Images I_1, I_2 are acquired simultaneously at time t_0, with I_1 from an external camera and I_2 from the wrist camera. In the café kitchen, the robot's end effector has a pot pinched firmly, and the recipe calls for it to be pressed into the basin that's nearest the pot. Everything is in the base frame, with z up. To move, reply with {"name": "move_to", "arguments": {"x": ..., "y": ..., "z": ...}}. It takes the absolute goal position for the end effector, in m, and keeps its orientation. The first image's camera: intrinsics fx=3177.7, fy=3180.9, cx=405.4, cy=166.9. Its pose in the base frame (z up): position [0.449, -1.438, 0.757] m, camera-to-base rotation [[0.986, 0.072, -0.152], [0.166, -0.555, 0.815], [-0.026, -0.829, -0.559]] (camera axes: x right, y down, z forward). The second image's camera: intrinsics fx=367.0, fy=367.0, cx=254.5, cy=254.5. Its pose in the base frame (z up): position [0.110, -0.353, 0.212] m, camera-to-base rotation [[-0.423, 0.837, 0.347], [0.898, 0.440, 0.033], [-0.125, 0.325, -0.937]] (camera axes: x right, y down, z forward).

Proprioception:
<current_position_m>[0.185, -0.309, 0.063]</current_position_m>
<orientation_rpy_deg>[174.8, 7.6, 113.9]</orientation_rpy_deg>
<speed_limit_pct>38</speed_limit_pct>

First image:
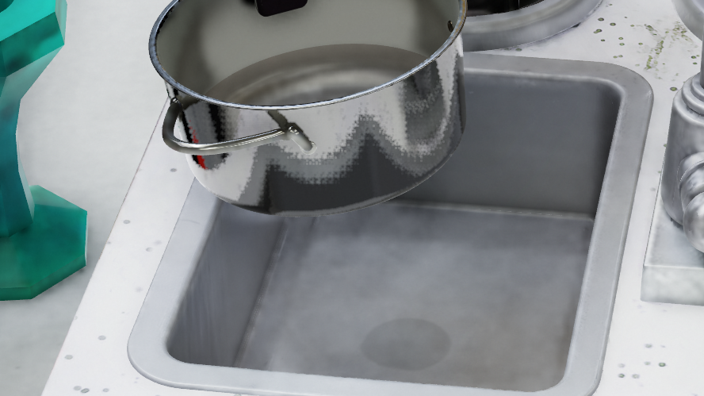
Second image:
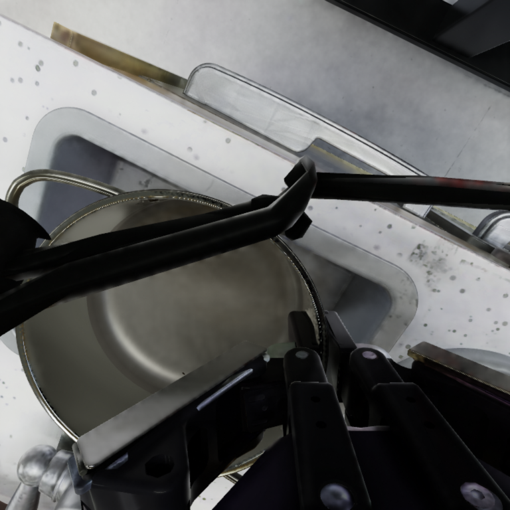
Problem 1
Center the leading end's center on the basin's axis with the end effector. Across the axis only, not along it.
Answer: {"name": "move_to", "arguments": {"x": 0.217, "y": -0.314, "z": 0.063}}
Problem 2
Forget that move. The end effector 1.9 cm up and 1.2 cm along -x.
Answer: {"name": "move_to", "arguments": {"x": 0.173, "y": -0.309, "z": 0.082}}
